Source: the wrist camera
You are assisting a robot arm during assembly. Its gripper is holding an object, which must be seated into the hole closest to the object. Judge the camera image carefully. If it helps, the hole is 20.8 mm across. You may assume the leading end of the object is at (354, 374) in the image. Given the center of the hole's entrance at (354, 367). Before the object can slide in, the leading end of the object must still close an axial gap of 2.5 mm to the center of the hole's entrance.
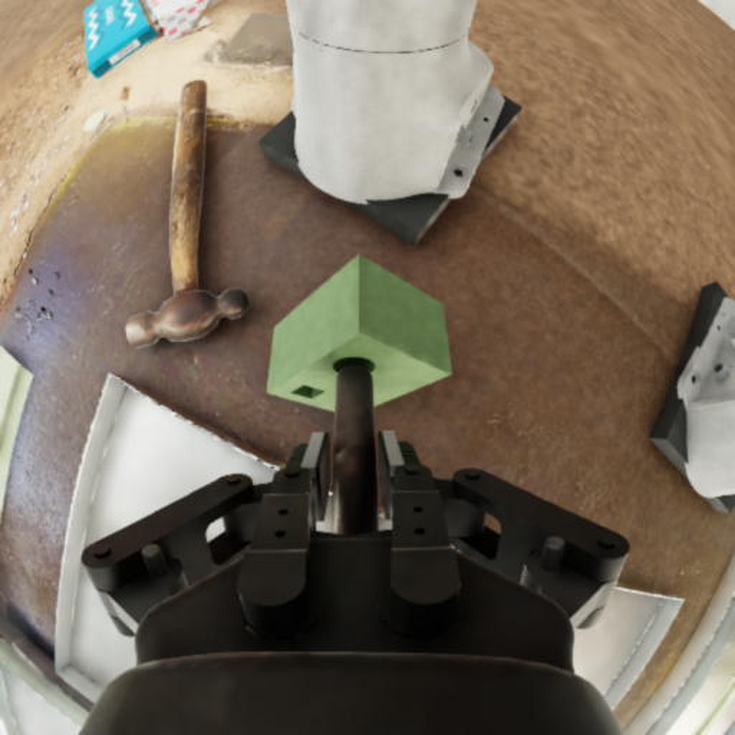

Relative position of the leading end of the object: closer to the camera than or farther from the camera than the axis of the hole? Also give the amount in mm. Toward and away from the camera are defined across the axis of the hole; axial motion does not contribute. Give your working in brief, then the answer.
Leading end at (354, 374), hole at (354, 367)
Gap along the axis ≈ 2.5 mm
Pushed straight in, it lands at (354, 370)
Its miss has a component of 3.1 px farther from the camera
Scale that way ≈ 0.9 px/mm
Offset = 3.1 / 0.9 = 3.4 mm
Final answer: 3.4 mm farther
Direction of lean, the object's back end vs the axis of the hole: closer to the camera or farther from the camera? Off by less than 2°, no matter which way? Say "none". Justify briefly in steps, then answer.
If it were straight, the object would be seen about 65° from end-on
It's seen about 53° from end-on
Its back end leans 65 - 53 = 12° closer to the camera, so its leading end points farther from the camera
Final answer: Closer
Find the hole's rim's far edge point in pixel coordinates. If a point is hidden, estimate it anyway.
(354, 376)
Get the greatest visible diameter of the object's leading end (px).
33
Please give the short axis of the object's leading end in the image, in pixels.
20
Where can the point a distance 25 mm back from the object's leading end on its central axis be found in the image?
(354, 418)
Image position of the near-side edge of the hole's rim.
(354, 356)
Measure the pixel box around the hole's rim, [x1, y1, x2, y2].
[332, 356, 375, 376]
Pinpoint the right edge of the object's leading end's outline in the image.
(371, 374)
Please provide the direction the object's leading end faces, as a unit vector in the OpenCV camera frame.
[-0.02, -0.79, 0.62]
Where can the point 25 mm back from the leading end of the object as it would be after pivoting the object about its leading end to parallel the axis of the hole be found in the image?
(354, 422)
